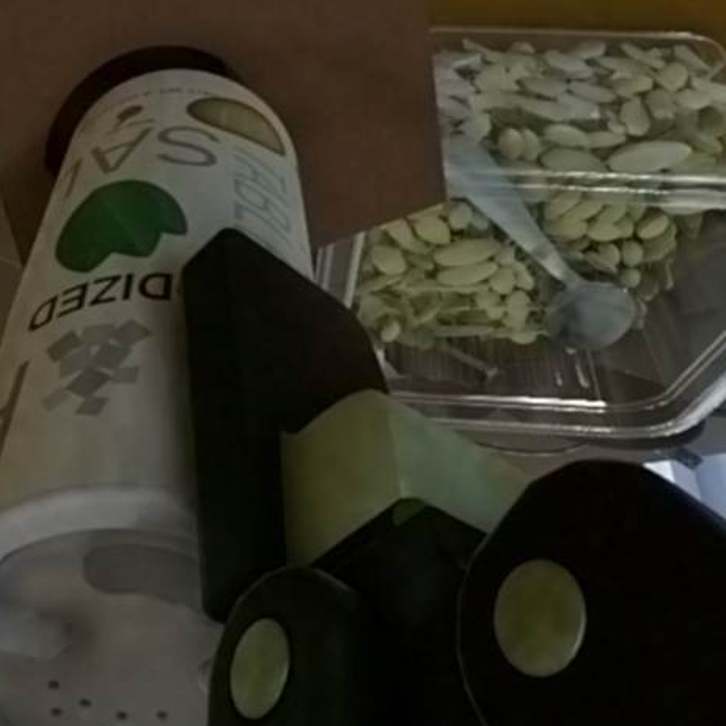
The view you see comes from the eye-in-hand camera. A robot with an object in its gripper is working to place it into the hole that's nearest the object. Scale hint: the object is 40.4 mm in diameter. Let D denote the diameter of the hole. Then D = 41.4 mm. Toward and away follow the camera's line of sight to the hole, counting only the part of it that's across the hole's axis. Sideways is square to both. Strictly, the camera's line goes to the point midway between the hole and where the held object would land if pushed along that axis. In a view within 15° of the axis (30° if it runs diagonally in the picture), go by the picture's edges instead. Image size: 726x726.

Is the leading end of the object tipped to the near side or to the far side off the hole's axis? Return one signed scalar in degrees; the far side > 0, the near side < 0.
10
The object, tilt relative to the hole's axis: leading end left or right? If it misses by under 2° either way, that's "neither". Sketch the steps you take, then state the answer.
Leading end at [182, 171]
50 mm back along its center line: [163, 360]
If it were straight, that would be at [294, 356]
The difference has a component of 114.6 px left
At about 7.99 px/mm, that's 114.6 / 7.99 = 14.3 mm
Its tail end leans asin(14.3 / 50) = 17° that way, so its leading end points right
Answer: right
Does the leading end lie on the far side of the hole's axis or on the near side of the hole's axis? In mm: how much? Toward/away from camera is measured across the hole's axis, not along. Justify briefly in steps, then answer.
Leading end at [182, 171], hole at [156, 150]
Gap along the axis ≈ 8.4 mm
Pushed straight in, it lands at [168, 150]
Its miss has a component of 6.1 px to the far side
Scale that way ≈ 4.67 px/mm
Offset = 6.1 / 4.67 = 1.3 mm
Answer: far side, 1.3 mm
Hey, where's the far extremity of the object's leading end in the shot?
[229, 261]
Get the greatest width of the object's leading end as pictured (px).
225 px
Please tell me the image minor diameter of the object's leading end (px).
202 px
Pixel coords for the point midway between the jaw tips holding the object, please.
[139, 409]
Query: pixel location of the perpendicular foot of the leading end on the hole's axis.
[169, 172]
